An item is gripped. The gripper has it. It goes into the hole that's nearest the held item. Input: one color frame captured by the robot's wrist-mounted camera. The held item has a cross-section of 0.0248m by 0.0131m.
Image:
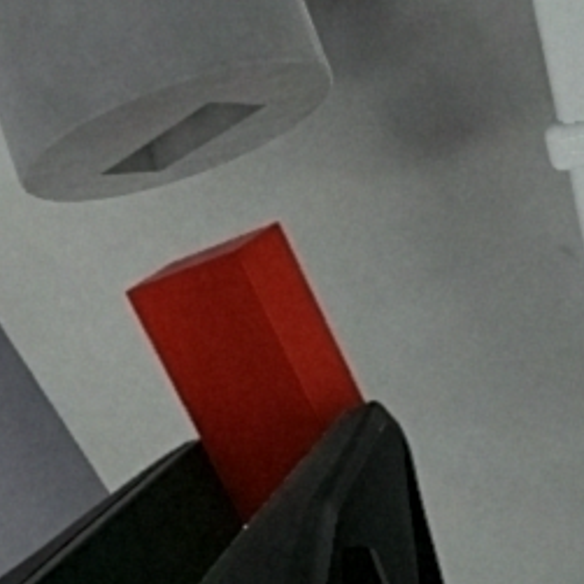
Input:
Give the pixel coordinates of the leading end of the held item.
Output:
[200, 256]
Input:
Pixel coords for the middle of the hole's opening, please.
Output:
[182, 140]
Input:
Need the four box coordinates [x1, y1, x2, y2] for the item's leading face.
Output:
[123, 219, 279, 292]
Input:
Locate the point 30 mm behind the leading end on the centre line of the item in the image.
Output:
[281, 420]
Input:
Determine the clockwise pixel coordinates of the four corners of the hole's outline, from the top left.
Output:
[98, 175], [208, 102], [268, 104], [160, 171]
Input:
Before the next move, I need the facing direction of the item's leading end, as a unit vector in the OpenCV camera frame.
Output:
[-0.43, -0.89, -0.14]
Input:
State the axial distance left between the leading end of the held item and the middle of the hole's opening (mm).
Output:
19 mm
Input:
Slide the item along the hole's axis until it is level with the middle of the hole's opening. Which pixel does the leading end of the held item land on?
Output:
[160, 148]
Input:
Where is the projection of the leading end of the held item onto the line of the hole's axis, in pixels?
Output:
[221, 248]
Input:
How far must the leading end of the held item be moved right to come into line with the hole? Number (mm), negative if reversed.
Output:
4
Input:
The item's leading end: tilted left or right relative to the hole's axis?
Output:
Left
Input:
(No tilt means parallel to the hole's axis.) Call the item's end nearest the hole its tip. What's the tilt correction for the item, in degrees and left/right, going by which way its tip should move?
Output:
6.2° right
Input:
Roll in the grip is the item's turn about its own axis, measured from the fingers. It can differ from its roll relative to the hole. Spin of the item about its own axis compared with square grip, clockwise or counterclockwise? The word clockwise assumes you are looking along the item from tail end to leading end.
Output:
Counterclockwise
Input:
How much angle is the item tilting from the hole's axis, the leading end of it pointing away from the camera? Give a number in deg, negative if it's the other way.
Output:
-13.9
